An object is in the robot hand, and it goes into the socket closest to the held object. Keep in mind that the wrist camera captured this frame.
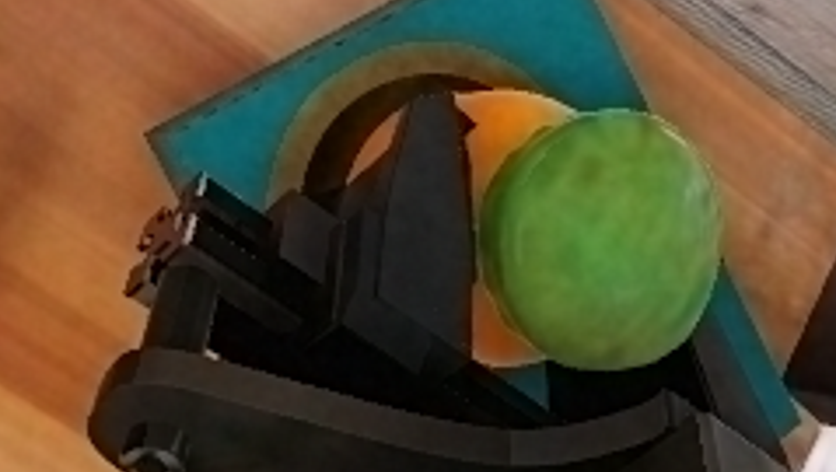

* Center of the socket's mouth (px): (434, 213)
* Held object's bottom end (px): (453, 218)
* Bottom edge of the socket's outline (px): (411, 357)
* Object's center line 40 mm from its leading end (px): (609, 240)
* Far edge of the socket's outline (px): (560, 234)
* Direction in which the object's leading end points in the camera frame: [-0.45, 0.09, 0.89]
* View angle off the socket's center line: 21.7 degrees
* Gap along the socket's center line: 2 mm
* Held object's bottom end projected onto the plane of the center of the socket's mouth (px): (448, 217)
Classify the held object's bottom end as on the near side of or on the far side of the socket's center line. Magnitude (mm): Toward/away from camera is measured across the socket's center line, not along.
Far side, 2 mm
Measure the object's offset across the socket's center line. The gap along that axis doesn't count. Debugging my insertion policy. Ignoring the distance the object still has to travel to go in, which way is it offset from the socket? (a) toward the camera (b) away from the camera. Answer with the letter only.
b
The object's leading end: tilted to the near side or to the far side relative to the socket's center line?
Near side
